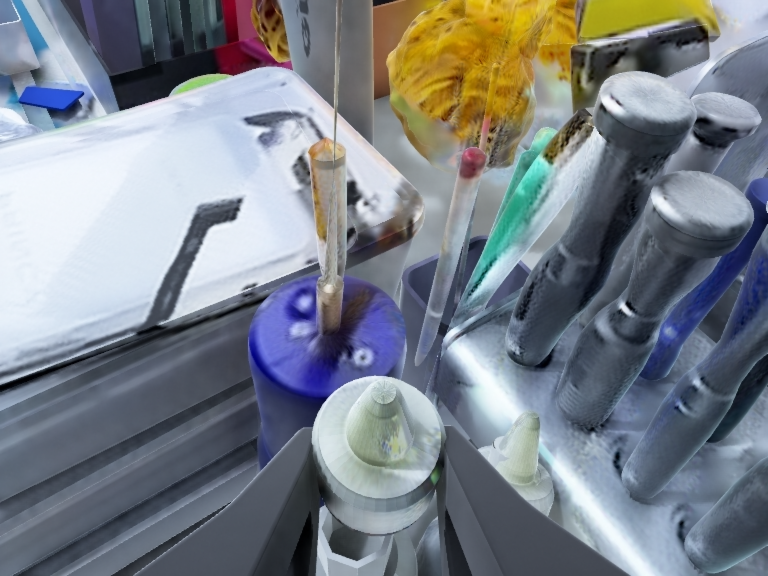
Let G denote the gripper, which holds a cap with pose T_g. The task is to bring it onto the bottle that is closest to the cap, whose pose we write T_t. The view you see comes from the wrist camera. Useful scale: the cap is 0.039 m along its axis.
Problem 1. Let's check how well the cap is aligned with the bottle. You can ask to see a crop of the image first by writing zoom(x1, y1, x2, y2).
zoom(170, 206, 540, 576)
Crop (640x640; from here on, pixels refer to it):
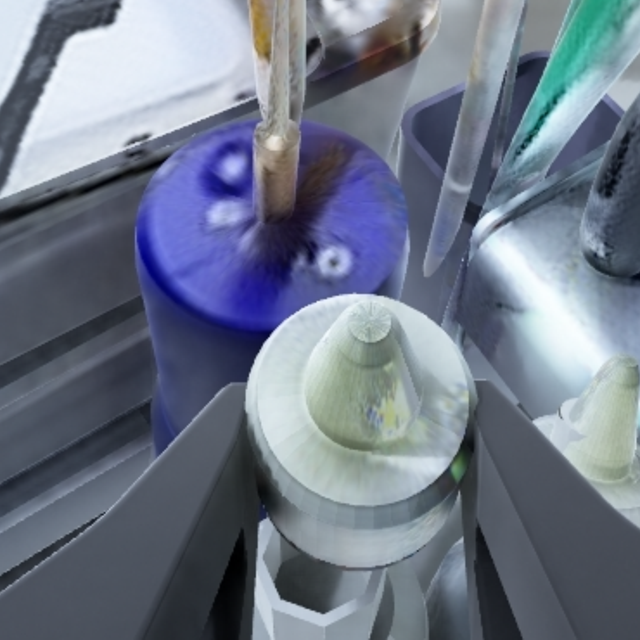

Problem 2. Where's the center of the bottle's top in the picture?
(320, 554)

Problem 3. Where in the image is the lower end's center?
(355, 464)

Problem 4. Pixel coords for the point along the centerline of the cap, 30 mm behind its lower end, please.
(358, 359)

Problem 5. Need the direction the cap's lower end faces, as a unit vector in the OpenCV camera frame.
[-0.02, 0.55, 0.83]

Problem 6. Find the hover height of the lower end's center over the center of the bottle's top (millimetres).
30.4 mm

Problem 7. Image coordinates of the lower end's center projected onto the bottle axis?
(322, 456)

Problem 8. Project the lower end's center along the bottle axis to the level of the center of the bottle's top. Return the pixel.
(347, 561)

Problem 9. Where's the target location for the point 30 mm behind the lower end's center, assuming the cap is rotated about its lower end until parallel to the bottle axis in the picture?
(367, 323)

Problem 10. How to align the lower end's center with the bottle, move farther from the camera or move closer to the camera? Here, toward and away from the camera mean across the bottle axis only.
farther

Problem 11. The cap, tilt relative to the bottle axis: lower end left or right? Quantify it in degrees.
right, 1°

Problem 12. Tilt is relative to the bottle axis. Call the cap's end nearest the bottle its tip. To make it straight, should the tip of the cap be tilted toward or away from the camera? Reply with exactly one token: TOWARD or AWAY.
TOWARD

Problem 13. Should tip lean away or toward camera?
toward
